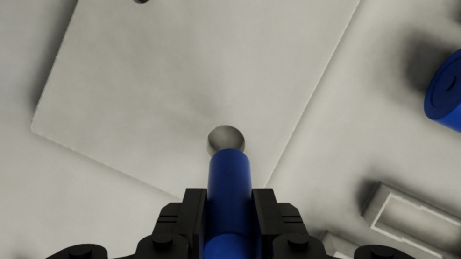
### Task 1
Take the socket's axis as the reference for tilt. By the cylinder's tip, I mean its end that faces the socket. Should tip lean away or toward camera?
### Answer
away
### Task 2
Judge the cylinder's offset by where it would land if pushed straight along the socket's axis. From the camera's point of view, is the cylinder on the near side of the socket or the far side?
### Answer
The far side.
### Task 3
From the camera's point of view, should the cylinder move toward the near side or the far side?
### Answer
Toward the near side.
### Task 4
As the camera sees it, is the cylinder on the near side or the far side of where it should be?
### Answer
the far side
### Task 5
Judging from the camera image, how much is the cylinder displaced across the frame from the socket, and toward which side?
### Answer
2 mm toward the right
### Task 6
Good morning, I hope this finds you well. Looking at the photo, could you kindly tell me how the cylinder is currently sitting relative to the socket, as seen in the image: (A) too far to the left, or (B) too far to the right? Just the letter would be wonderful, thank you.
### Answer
B
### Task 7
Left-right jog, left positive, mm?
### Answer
2 mm
